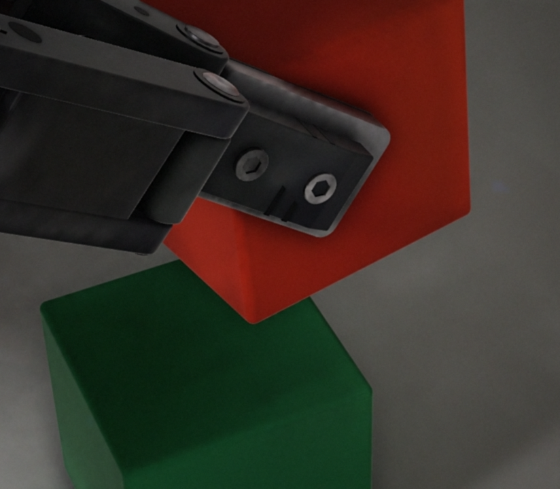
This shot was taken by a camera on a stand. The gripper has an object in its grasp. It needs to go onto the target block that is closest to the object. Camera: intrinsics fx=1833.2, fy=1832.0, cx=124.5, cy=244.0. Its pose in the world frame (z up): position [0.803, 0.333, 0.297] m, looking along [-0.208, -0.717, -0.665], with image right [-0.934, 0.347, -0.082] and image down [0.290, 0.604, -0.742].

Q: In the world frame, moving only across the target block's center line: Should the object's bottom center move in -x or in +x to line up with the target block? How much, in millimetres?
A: +x, 22.8 mm

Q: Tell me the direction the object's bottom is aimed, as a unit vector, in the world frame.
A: [-0.04, 0.07, -1.00]

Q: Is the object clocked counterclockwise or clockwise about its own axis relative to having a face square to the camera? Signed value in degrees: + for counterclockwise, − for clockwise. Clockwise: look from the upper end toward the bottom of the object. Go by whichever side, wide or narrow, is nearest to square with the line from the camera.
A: +31

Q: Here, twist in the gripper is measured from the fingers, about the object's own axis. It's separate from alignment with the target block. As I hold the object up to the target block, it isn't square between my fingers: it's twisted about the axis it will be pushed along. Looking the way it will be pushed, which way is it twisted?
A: Counterclockwise

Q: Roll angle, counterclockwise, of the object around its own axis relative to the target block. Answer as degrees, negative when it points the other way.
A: +11

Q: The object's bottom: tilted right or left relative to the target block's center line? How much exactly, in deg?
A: right, 4°

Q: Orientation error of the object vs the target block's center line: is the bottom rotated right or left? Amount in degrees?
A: right, 4°

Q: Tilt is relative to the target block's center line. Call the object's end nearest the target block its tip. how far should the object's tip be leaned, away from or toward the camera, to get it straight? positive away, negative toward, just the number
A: +3°

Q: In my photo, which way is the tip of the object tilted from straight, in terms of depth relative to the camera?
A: Toward the camera

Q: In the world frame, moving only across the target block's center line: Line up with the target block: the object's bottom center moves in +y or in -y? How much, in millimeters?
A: +y, 9.0 mm

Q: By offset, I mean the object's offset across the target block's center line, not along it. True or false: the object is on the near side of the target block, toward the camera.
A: False

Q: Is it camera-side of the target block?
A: No.
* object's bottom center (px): (288, 207)
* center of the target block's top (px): (200, 343)
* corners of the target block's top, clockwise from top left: (36, 300), (267, 227), (376, 389), (123, 474)
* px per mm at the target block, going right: 5.3
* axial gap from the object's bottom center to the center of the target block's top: 18.7 mm
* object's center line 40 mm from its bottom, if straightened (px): (282, 34)
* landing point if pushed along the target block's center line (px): (290, 278)
